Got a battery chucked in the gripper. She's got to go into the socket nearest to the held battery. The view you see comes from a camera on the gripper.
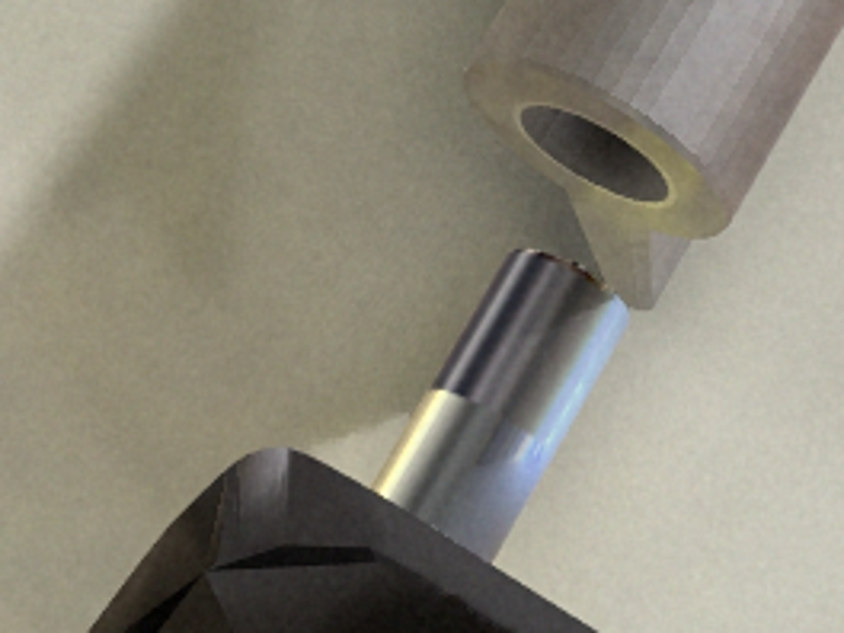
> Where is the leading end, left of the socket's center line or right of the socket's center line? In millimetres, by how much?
right, 3.2 mm

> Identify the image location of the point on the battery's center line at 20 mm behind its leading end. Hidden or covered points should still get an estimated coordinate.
[435, 514]

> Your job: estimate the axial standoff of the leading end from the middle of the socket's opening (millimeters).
5.4 mm

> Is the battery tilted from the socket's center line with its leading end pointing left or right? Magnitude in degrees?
left, 1 deg

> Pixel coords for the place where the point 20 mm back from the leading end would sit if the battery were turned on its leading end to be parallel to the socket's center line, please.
[432, 513]

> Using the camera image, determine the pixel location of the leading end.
[576, 270]

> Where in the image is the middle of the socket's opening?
[592, 153]

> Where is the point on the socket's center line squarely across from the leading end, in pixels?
[553, 218]

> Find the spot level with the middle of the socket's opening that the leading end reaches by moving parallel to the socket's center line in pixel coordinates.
[613, 207]

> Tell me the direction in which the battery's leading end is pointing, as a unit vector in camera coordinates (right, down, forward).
[0.47, -0.83, 0.31]

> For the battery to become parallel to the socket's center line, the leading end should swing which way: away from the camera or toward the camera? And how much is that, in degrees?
toward, 1 deg

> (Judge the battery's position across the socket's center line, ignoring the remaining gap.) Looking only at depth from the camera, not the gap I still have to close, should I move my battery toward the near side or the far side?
Toward the near side.

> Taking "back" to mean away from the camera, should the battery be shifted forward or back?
forward

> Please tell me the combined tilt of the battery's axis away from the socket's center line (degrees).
1 deg
